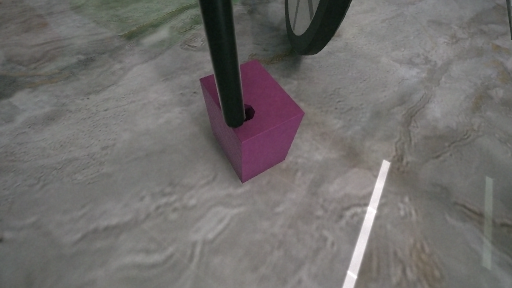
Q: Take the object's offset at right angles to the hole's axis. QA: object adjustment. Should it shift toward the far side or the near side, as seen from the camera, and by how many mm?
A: Far side, 6.3 mm
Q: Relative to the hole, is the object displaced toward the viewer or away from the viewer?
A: Toward the viewer
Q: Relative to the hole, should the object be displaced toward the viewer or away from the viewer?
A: Away from the viewer
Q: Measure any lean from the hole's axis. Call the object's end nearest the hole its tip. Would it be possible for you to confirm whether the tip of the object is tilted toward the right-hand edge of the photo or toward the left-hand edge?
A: It is tilted toward the right-hand edge.
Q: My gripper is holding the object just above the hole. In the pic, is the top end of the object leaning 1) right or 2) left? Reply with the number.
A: 2
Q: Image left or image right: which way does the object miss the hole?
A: Image left
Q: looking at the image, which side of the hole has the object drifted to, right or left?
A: left
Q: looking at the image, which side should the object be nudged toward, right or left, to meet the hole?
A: right
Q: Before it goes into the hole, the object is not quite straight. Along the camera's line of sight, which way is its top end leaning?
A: Away from the camera
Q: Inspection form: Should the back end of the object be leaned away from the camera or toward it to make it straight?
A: The back end should be leaned 13° toward the camera.
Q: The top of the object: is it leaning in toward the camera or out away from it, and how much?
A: Out away from the camera, 13 degrees
